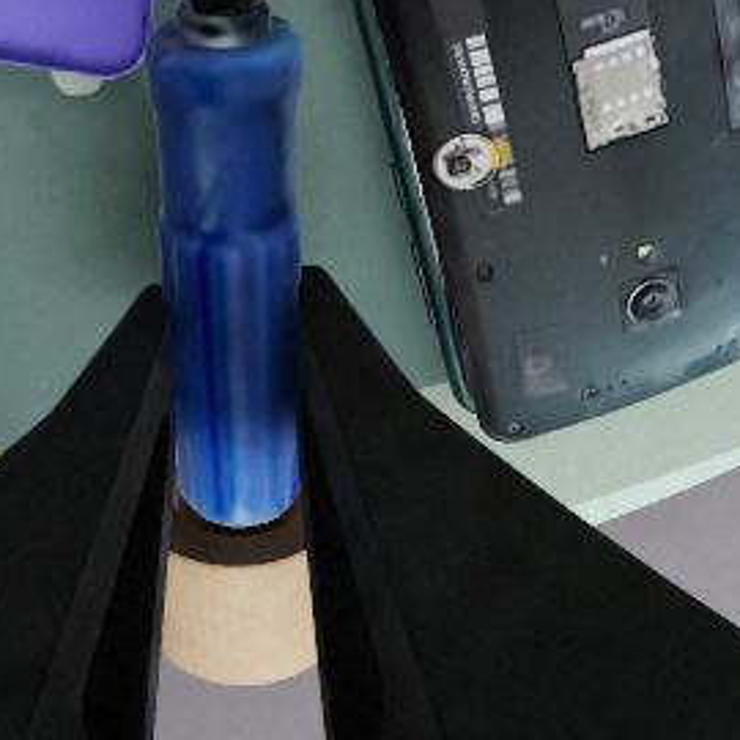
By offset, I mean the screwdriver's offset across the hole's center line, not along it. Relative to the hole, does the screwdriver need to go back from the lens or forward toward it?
Back from the lens, 12.4 mm.

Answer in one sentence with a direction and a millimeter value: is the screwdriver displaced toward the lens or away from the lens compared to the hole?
It is displaced 12.4 mm toward the lens.

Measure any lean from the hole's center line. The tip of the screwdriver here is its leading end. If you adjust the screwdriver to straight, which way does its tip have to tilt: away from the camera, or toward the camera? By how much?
Toward the camera, 5 degrees

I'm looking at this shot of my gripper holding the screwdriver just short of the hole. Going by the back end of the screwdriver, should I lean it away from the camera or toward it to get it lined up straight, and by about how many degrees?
Away from the camera, 5°

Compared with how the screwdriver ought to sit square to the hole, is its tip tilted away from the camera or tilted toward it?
Away from the camera
